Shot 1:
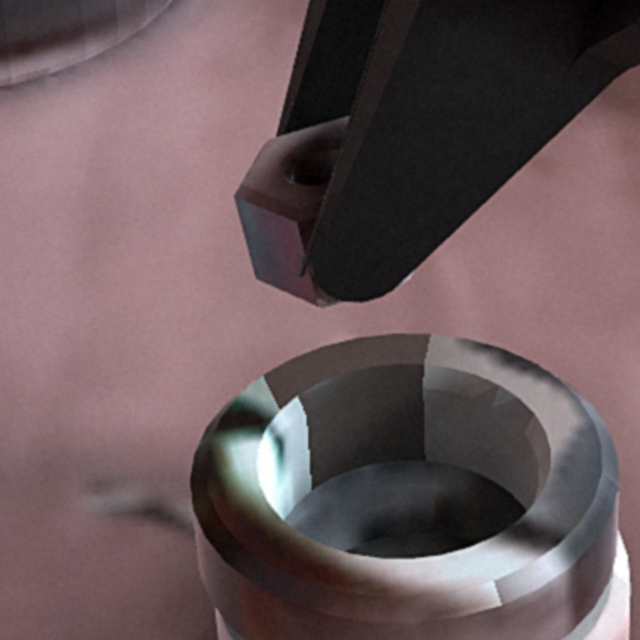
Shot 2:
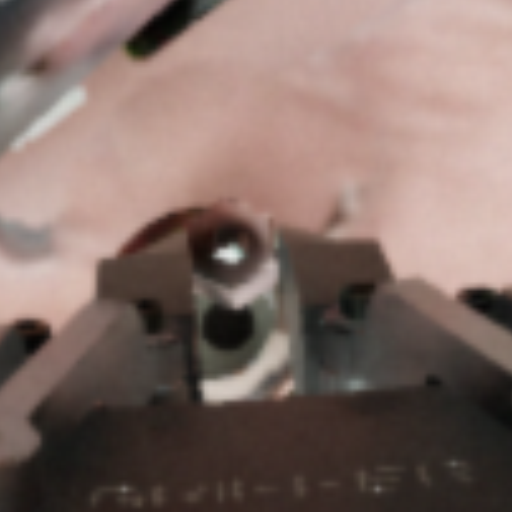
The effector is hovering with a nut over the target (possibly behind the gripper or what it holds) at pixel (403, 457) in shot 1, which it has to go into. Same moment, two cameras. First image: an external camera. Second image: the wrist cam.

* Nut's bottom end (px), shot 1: [347, 259]
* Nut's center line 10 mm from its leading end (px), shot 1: [323, 160]
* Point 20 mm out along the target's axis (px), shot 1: [397, 277]
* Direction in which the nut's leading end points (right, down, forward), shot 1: [0.20, 0.81, 0.56]
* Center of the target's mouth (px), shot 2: [205, 309]
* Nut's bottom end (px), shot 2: [230, 265]
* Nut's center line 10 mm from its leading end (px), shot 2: [230, 241]
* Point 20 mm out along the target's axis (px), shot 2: [190, 283]
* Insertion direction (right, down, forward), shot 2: [0.14, 0.39, 0.91]
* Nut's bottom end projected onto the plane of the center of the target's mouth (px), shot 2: [240, 290]
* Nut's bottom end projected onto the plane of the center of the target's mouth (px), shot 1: [355, 417]

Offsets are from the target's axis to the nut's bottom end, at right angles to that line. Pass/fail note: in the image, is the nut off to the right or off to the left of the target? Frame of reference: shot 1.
Off to the left

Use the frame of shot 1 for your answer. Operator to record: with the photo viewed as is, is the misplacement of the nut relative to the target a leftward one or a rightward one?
Leftward

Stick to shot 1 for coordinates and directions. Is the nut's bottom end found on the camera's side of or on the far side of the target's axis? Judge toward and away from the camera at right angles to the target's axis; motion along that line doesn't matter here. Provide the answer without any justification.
Far side

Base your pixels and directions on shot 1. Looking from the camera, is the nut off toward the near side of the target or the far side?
Far side

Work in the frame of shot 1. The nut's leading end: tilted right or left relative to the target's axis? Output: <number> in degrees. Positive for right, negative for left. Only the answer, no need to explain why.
+9.1

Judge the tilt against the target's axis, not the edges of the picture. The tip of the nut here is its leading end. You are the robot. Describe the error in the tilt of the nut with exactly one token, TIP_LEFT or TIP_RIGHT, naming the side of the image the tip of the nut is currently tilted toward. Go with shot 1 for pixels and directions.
TIP_RIGHT

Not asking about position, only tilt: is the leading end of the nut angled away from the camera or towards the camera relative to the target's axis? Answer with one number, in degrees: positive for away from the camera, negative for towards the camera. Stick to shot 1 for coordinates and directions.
-4.4
